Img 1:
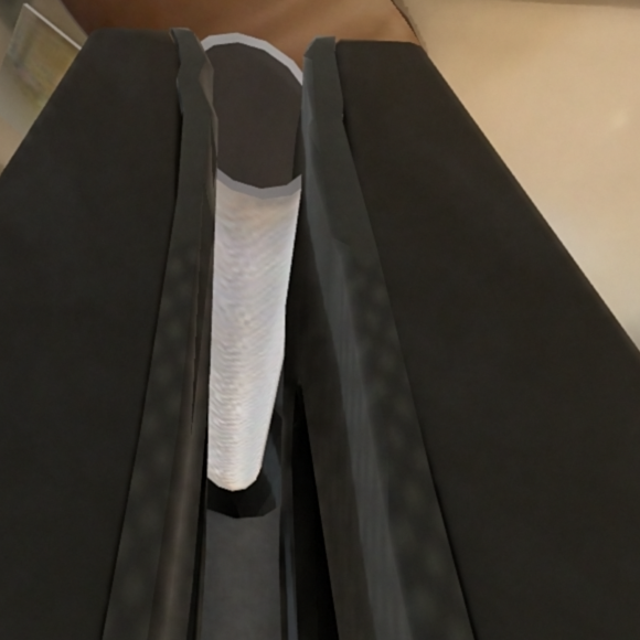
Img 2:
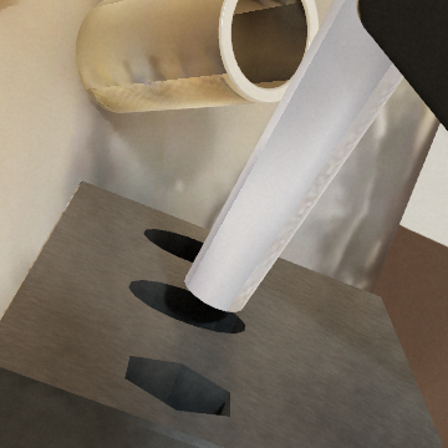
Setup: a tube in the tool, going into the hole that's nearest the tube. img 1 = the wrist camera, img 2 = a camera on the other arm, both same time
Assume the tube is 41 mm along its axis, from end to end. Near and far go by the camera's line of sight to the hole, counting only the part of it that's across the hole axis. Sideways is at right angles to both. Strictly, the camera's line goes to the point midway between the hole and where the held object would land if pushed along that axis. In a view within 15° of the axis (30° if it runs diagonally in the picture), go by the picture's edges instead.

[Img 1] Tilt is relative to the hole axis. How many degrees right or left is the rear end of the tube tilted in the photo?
8° left.
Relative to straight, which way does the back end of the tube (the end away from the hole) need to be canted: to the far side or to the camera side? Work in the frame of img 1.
Far side
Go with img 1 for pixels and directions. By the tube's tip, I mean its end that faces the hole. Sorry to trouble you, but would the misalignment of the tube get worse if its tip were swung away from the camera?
Yes
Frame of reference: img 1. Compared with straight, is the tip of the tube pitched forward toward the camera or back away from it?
The tip is pitched back away from the camera.
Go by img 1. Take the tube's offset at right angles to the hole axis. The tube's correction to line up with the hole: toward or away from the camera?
Away
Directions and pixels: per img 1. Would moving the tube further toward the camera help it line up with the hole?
No
